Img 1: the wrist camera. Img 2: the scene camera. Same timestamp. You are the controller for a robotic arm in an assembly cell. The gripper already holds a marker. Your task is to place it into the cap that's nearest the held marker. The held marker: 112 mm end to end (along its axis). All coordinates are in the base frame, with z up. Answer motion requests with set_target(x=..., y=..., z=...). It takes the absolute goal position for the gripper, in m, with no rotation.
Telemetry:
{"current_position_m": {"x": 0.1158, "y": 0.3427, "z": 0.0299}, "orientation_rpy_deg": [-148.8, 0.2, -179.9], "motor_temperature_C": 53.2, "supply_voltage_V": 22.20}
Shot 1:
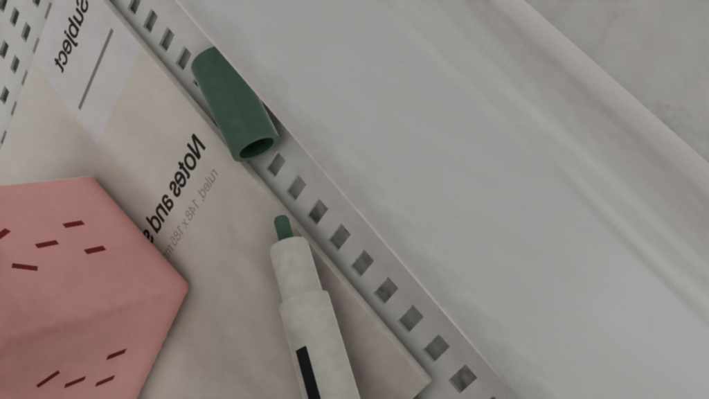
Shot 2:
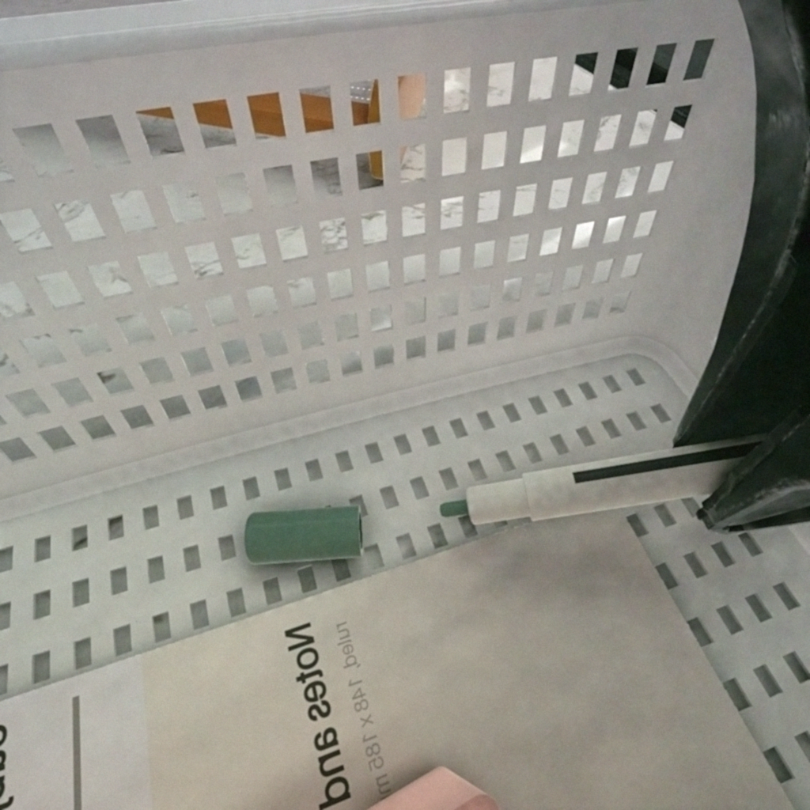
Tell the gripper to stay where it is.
set_target(x=0.1158, y=0.3427, z=0.0299)
